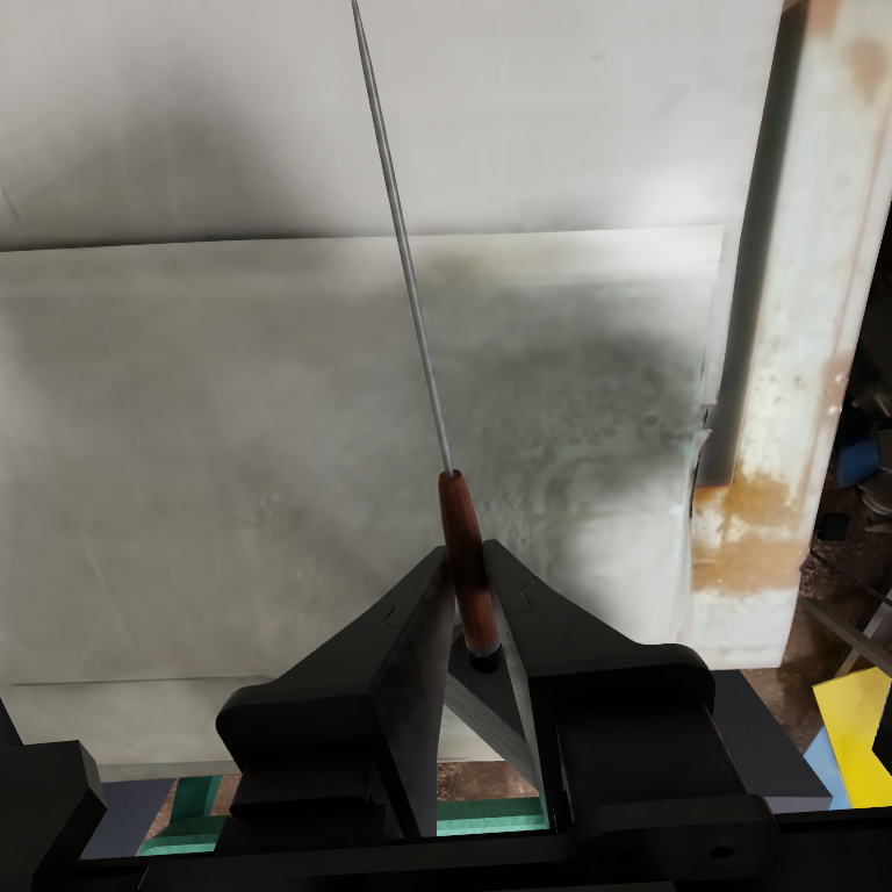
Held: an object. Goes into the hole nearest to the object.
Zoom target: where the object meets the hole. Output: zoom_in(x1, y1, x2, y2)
zoom_in(410, 520, 570, 680)
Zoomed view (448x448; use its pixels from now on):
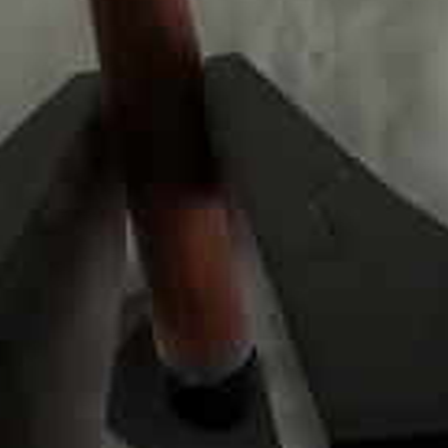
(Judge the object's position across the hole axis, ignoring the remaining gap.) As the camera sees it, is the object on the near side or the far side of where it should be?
the far side
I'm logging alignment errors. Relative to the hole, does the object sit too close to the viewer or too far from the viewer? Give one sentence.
It sits too far from the viewer.
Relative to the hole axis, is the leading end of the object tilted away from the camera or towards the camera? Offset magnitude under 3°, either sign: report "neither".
Towards
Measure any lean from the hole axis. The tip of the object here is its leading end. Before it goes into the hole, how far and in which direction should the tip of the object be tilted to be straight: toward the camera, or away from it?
15° away from the camera
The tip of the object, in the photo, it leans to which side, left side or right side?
right
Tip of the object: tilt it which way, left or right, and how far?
12° to the left
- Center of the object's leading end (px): [207, 346]
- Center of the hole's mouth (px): [210, 375]
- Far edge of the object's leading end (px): [214, 306]
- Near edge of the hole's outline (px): [204, 430]
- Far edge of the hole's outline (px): [216, 324]
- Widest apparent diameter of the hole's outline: 108 px
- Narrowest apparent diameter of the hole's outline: 101 px
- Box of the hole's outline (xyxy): [158, 323, 262, 430]
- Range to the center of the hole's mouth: 18.3 cm
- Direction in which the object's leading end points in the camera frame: [0.17, 0.85, 0.51]
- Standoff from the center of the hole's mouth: 5.6 mm
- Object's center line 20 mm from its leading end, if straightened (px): [215, 278]
